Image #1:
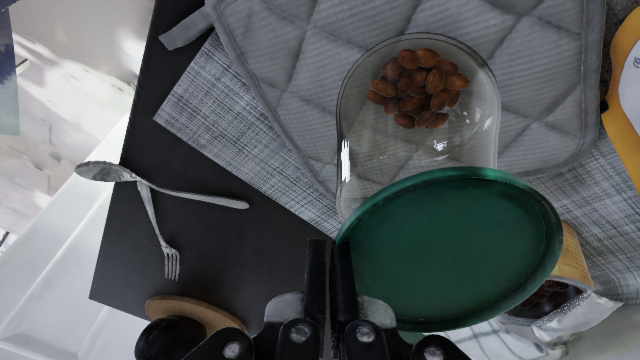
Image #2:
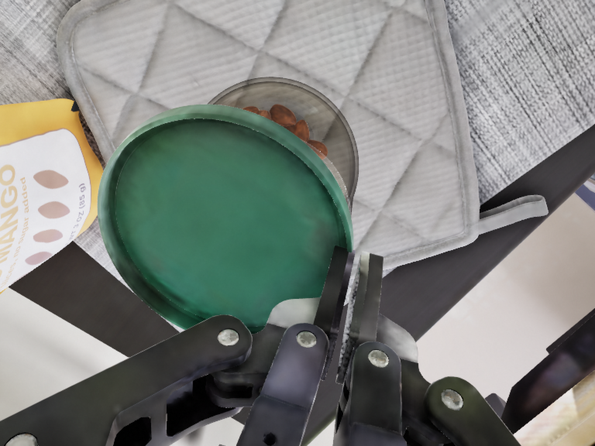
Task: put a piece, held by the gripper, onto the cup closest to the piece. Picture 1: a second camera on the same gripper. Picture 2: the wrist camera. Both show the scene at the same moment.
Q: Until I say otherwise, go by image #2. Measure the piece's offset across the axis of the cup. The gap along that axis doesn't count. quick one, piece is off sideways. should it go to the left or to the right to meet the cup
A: to the right

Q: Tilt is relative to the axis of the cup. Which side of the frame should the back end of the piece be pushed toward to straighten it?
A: Right

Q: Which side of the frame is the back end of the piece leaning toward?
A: Left

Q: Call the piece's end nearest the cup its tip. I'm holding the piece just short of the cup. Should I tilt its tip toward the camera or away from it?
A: Away from the camera.

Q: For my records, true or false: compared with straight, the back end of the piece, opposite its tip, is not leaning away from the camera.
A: False
